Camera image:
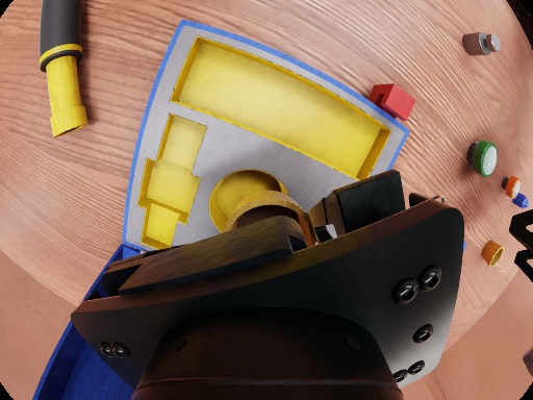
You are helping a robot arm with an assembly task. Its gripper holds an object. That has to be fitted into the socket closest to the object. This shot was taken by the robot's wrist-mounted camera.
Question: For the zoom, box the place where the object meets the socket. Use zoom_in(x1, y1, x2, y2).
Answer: zoom_in(160, 140, 340, 320)
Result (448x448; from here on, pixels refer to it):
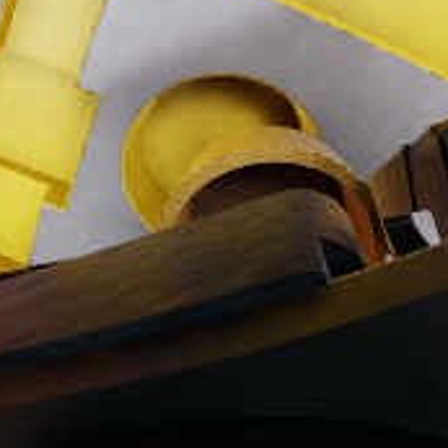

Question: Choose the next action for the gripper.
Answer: Tilt the object's rear end 3° further from the camera, pivoting on its leading end. Move the object 12 mm to the left and 9 mm nearer to the camera. Then push it straight in.
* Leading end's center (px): (267,209)
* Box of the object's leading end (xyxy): [178, 125, 354, 281]
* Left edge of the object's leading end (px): (179,214)
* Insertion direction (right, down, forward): [-0.06, -0.41, 0.91]
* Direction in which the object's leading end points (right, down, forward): [-0.04, -0.36, 0.93]
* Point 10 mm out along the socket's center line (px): (222,189)
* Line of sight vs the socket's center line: 27°
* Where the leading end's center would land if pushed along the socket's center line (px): (265,198)
